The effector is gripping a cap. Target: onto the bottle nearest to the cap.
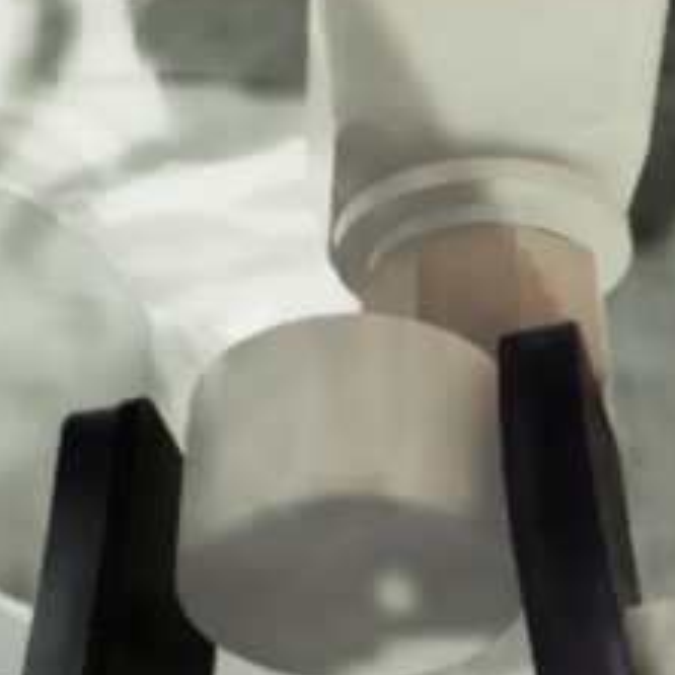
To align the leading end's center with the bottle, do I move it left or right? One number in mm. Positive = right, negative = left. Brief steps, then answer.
Leading end at [354, 422], bottle at [489, 417]
Gap along the axis ≈ 3.9 mm
Pushed straight on, it lands at [354, 383]
Its miss has a component of 134.0 px left
Scale that way ≈ 10.64 px/mm
Offset = 134.0 / 10.64 = 12.6 mm
Answer: 12.6

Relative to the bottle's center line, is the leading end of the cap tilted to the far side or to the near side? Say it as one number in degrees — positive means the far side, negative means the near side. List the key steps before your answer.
If it were straight, the cap would be seen about 65° from end-on
It's seen about 53° from end-on
Its back end leans 65 - 53 = 12° to the near side, so its leading end points to the far side
Answer: 12

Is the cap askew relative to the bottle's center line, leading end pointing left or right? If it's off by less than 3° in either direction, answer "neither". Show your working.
Leading end at [354, 422]
10 mm back along its center line: [353, 515]
If it were straight, that would be at [354, 527]
The difference has a component of 0.6 px right
At about 11.49 px/mm, that's 0.6 / 11.49 = 0.1 mm
Its back end leans asin(0.1 / 10) = 1° that way, so its leading end points left
Answer: neither

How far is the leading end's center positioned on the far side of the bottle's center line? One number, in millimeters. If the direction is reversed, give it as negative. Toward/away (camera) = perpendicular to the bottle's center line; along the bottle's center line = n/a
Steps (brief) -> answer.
Leading end at [354, 422], bottle at [489, 417]
Gap along the axis ≈ 3.9 mm
Pushed straight on, it lands at [354, 383]
Its miss has a component of 36.9 px to the near side
Scale that way ≈ 4.65 px/mm
Offset = 36.9 / 4.65 = 7.9 mm
Answer: -7.9
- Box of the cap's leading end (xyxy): [187, 313, 519, 517]
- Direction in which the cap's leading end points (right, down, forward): [0.00, -0.69, 0.72]
